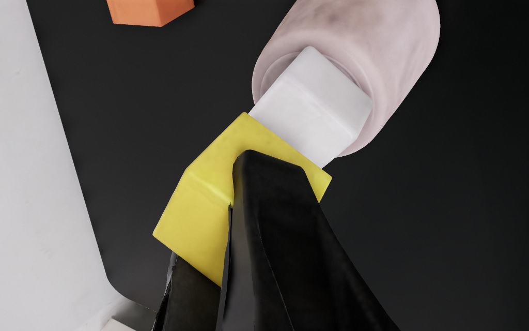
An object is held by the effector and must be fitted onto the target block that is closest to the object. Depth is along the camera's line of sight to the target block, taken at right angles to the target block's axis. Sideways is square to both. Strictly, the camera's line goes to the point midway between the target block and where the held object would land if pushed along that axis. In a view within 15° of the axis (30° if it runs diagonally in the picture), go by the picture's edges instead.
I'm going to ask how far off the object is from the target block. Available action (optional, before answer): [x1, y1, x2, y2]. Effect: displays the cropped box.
[229, 0, 529, 300]
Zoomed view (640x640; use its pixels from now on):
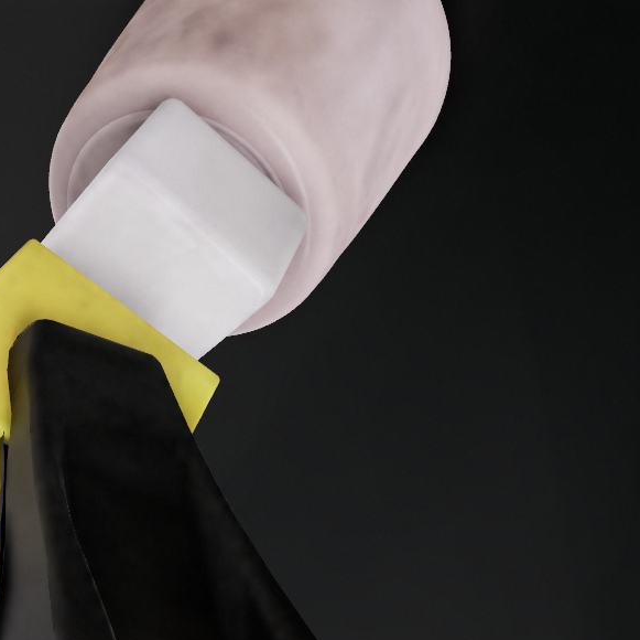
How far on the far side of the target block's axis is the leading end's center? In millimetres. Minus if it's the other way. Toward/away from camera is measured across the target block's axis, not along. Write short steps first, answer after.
Leading end at (79, 374), target block at (134, 289)
Gap along the axis ≈ 14.4 mm
Pushed straight on, it lands at (114, 324)
Its miss has a component of 40.7 px to the far side
Scale that way ≈ 4.63 px/mm
Offset = 40.7 / 4.63 = 8.8 mm
Answer: 8.8
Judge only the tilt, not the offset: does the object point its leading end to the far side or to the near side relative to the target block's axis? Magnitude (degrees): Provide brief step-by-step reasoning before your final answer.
If it were straight, the object would be seen about 45° from end-on
It's seen about 43° from end-on
Its rear end leans 45 - 43 = 2° to the near side, so its leading end points to the far side
Answer: 2° to the far side
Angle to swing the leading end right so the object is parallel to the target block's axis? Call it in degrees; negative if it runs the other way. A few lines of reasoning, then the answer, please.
Leading end at (79, 374)
10 mm back along its center line: (52, 411)
If it were straight, that would be at (52, 413)
The difference has a component of 1.4 px left
At about 6.68 px/mm, that's 1.4 / 6.68 = 0.2 mm
Its rear end leans asin(0.2 / 10) = 1° that way, so its leading end points right
Answer: -1
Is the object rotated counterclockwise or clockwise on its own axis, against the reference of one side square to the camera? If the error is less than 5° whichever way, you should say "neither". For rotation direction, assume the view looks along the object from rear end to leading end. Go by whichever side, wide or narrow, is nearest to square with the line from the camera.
neither
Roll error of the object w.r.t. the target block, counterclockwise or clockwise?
Counterclockwise
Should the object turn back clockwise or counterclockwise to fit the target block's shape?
clockwise
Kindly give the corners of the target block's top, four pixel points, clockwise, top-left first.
(114, 158), (273, 297), (151, 400), (13, 282)
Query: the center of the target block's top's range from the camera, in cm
15.4 cm
